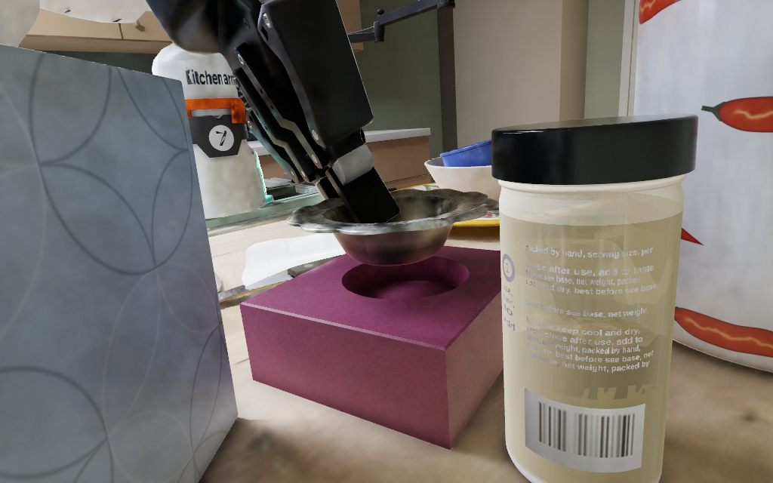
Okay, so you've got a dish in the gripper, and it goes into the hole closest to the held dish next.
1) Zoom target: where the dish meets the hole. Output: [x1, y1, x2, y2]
[300, 130, 530, 360]
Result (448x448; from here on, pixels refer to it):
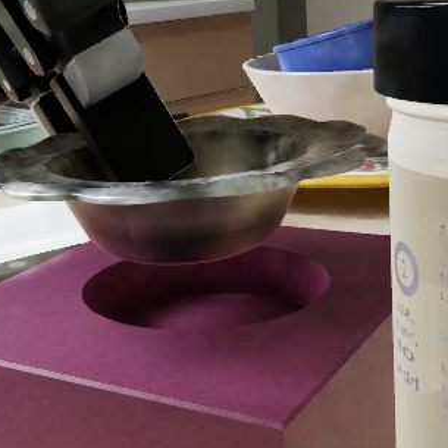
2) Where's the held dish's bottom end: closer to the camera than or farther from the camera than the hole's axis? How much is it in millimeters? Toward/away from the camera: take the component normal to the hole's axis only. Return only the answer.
4.0 mm closer
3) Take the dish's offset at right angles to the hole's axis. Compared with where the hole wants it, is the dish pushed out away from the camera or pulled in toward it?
Pulled in
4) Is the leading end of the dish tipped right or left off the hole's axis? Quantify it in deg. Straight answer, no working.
0°
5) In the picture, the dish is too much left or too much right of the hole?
Too much left
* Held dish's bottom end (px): (186, 243)
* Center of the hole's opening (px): (204, 281)
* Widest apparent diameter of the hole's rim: 248 px
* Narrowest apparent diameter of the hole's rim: 84 px
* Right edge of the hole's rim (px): (327, 272)
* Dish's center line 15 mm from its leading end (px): (181, 182)
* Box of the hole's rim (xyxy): [82, 244, 328, 330]
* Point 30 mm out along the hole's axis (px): (196, 163)
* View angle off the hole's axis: 70°
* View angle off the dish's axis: 74°
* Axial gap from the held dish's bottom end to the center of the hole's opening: 11.5 mm
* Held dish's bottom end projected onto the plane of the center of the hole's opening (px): (189, 288)
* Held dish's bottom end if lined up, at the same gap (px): (201, 237)
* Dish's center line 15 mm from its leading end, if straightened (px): (181, 182)
